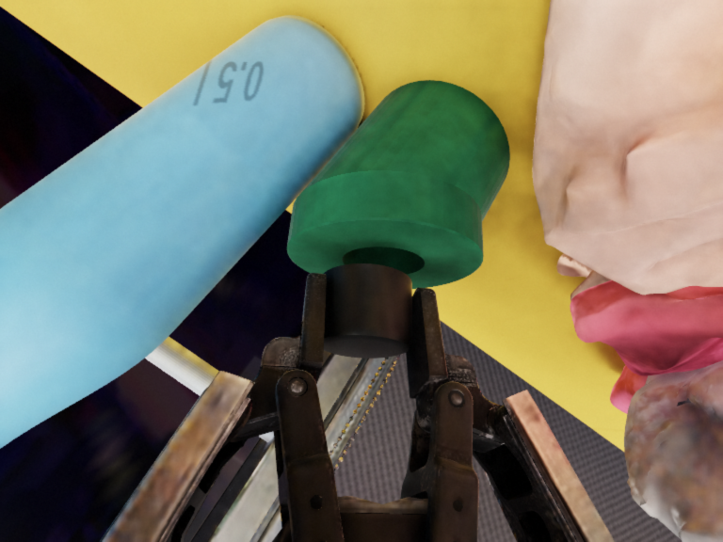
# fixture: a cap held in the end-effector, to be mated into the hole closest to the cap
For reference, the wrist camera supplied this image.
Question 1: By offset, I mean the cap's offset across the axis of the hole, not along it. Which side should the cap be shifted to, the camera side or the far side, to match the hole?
The far side, 16.9 mm.
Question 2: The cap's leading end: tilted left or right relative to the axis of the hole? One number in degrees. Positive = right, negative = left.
-1.3
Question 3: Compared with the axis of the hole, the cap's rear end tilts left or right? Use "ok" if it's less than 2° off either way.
ok
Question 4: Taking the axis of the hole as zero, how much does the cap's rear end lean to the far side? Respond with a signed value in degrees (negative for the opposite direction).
-5.4
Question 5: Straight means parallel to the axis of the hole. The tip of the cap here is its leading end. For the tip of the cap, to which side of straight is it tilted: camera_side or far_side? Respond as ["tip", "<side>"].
["tip", "far_side"]
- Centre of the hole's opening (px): x=383, y=262
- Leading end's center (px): x=366, y=282
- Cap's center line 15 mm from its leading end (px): x=364, y=317
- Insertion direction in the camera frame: [0.07, -0.94, 0.32]
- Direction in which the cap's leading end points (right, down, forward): [0.05, -0.91, 0.41]
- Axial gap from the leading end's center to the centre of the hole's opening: 15.6 mm
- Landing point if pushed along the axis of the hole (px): x=368, y=248
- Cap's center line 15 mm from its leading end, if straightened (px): x=363, y=318
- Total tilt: 5.5°
